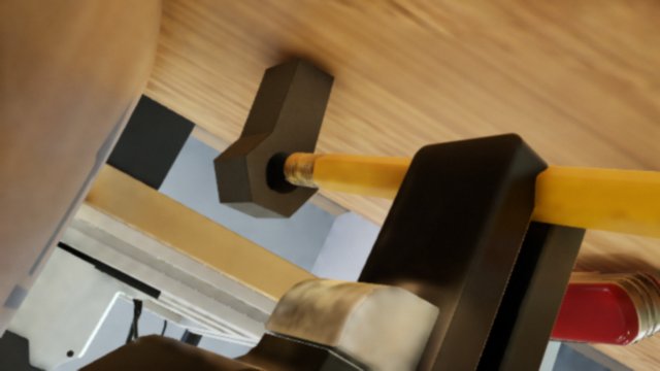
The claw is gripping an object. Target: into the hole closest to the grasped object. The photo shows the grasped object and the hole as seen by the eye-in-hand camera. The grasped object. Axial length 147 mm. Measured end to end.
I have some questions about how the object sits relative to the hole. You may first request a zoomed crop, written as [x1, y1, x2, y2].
[190, 50, 430, 290]
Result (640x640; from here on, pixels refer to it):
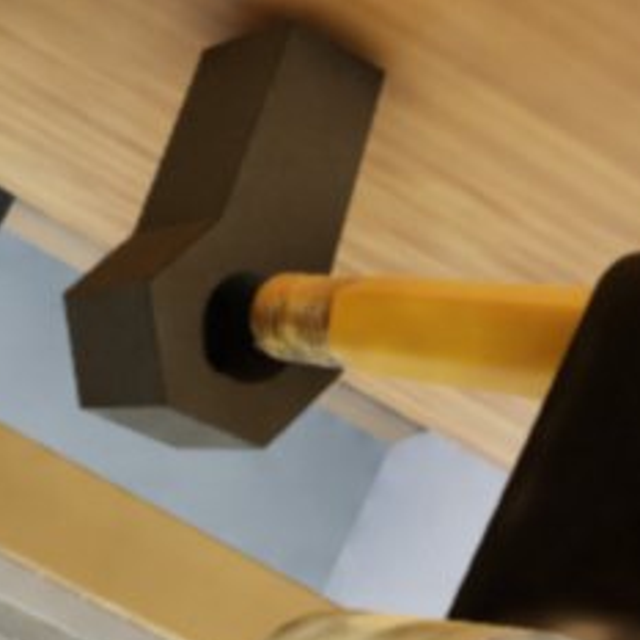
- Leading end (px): [286, 317]
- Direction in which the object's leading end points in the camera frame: [-0.51, -0.07, 0.86]
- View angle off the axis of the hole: 30 degrees
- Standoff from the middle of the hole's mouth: 14.8 mm
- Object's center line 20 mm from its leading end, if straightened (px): [424, 304]
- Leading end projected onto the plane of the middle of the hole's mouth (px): [202, 326]
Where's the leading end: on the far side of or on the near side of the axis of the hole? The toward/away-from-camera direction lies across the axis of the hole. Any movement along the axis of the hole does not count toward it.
Near side
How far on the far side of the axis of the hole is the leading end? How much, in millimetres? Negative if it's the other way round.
-4.9
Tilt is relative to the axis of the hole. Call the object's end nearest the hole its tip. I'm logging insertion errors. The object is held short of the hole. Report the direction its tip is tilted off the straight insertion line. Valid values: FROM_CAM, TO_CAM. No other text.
FROM_CAM
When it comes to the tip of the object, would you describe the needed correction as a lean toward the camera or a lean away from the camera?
Toward
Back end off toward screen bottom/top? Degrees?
Toward screen bottom, 5°
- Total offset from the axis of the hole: 5.0 mm
